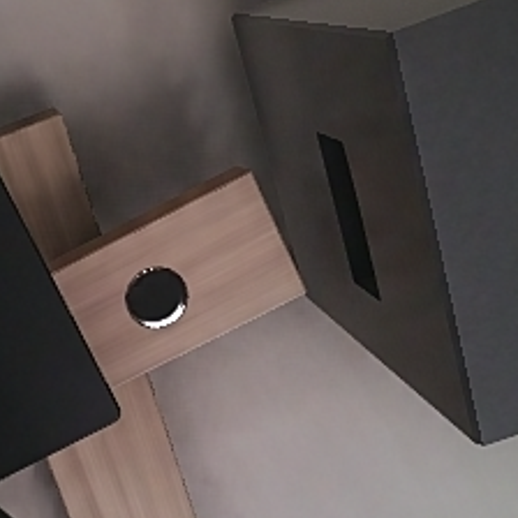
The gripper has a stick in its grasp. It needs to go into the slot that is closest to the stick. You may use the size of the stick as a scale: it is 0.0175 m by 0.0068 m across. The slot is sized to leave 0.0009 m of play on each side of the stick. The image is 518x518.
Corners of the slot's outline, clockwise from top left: [316, 131], [343, 142], [382, 303], [353, 282]
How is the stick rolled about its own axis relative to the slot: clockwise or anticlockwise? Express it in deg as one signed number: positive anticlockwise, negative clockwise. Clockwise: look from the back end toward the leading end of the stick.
4
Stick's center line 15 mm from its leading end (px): [166, 282]
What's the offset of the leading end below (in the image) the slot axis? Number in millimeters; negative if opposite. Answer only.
-2
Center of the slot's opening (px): [349, 216]
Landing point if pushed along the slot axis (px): [315, 212]
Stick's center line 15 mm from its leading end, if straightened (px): [160, 267]
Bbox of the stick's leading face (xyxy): [238, 163, 308, 292]
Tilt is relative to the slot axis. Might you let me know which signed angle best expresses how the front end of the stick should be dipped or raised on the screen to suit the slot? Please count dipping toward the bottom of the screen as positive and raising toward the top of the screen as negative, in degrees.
+8°
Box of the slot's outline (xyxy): [316, 131, 382, 303]
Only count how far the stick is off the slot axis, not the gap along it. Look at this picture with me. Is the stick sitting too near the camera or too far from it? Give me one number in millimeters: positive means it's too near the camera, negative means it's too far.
-13 mm
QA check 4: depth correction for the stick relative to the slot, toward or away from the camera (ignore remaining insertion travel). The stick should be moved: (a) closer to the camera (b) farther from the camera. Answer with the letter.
a
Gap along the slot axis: 6 mm
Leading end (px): [272, 227]
